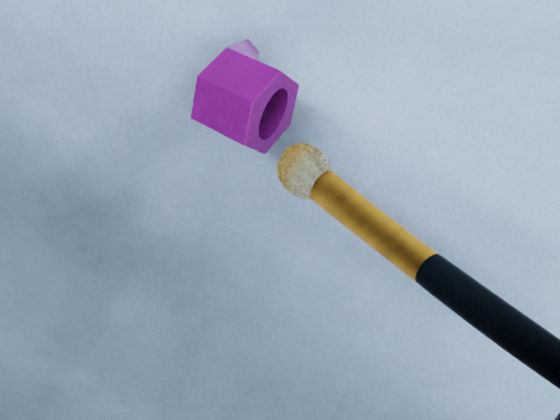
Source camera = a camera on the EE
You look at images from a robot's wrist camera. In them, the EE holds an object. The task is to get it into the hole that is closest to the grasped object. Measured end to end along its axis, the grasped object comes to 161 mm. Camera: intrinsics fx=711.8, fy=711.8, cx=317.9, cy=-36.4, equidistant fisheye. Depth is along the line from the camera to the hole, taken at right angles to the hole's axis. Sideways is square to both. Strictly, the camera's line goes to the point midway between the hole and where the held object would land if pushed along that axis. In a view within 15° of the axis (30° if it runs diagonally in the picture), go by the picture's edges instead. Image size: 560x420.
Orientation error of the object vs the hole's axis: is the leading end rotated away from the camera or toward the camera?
Away

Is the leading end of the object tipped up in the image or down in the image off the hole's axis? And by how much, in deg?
Up, 9 deg

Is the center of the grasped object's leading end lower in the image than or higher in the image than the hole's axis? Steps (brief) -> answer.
Leading end at (286, 155), hole at (273, 114)
Gap along the axis ≈ 7.9 mm
Pushed straight in, it lands at (260, 142)
Its miss has a component of 31.2 px down in the image
Scale that way ≈ 3.9 px/mm
Offset = 31.2 / 3.9 = 8.0 mm
=> Lower

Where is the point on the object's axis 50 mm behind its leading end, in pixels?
(423, 264)

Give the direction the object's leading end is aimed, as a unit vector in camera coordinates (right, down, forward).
[-0.59, -0.26, 0.76]

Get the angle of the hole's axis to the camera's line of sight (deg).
63 deg

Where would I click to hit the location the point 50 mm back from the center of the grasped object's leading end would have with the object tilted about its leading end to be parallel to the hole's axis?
(469, 238)
